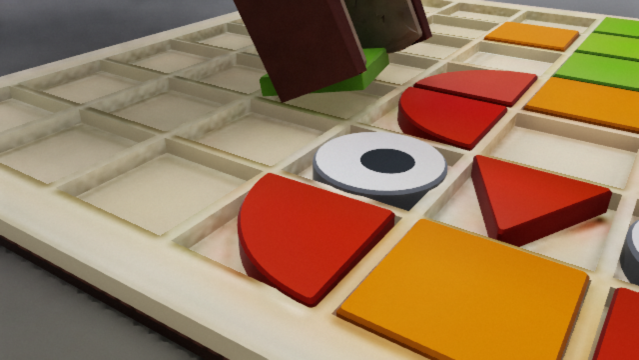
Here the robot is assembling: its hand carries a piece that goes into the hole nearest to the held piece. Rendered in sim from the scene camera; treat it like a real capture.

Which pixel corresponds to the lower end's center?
(328, 79)

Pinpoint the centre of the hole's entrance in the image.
(328, 91)

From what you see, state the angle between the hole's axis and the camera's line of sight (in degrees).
69.9°

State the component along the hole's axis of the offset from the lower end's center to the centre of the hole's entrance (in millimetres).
3 mm

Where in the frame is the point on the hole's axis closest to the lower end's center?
(328, 78)

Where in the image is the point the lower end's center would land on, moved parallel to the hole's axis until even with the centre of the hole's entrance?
(328, 92)

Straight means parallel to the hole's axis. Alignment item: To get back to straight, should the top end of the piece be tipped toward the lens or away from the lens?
The top end should be tipped 6.1° toward the lens.

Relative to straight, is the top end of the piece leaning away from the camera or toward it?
It leans 6.1 degrees away from the camera.

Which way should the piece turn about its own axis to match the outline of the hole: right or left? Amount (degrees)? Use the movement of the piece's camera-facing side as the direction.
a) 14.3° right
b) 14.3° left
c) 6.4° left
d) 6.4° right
b

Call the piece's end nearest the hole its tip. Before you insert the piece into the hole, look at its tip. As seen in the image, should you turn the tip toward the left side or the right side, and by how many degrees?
The left side, 9.3 degrees

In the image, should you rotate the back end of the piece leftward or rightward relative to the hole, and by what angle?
Rightward, 9.3°

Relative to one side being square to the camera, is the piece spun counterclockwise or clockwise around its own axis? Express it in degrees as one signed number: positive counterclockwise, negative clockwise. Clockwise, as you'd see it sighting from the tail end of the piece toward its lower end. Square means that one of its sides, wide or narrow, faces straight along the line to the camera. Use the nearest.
-20.6
